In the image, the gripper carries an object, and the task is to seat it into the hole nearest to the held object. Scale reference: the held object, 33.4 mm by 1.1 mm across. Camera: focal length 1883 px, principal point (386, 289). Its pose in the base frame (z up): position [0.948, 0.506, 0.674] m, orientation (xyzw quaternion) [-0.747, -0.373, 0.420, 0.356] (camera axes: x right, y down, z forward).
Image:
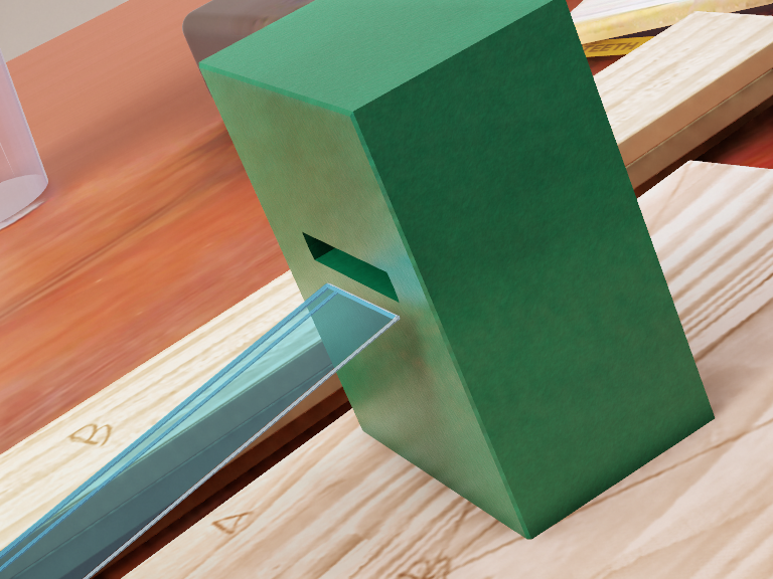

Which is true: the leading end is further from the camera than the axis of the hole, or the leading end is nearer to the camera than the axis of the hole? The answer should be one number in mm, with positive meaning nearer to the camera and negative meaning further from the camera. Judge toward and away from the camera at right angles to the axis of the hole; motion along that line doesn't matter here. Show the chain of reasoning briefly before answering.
Leading end at (363, 299), hole at (348, 265)
Gap along the axis ≈ 2.5 mm
Pushed straight in, it lands at (374, 292)
Its miss has a component of 8.3 px nearer to the camera
Scale that way ≈ 1.5 px/mm
Offset = 8.3 / 1.5 = 5.5 mm
Final answer: 5.5
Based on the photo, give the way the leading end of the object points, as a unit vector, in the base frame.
[-0.08, 0.98, 0.17]
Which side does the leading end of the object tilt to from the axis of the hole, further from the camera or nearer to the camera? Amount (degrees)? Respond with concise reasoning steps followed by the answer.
If it were straight, the object would be seen about 74° from end-on
It's seen about 78° from end-on
Its tail end leans 78 - 74 = 4° further from the camera, so its leading end points nearer to the camera
Final answer: nearer, 4°
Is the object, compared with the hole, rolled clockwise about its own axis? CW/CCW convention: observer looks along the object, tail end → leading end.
no
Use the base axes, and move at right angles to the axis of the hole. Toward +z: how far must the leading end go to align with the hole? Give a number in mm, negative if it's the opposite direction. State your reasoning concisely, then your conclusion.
Move toward the bottom of the picture ≈ -6.9 mm, along [0.40, 0.03, -0.92]
Move further from the camera ≈ 5.5 mm, along [-0.91, -0.08, -0.40]
z: -6.9 × -0.92 + 5.5 × -0.4 = 4.1 mm
Final answer: 4.1
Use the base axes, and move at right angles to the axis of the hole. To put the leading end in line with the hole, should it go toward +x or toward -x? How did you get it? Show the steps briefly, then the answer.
Move toward the bottom of the picture ≈ -6.9 mm, along [0.40, 0.03, -0.92]
Move further from the camera ≈ 5.5 mm, along [-0.91, -0.08, -0.40]
x: -6.9 × 0.4 + 5.5 × -0.91 = -7.8 mm
Final answer: -x
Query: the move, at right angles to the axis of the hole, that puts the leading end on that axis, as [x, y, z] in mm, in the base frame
[-7.8, -0.7, 4.1]
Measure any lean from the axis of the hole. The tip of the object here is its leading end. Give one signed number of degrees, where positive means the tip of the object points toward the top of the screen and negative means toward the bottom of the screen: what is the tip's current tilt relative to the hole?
9
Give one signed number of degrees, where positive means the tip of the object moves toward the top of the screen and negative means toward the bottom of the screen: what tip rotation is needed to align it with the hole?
-9
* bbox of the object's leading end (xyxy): [329, 283, 399, 316]
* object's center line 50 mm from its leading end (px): (157, 469)
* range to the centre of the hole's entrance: 36.1 cm
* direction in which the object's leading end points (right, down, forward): [0.75, -0.62, 0.22]
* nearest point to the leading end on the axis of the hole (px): (338, 272)
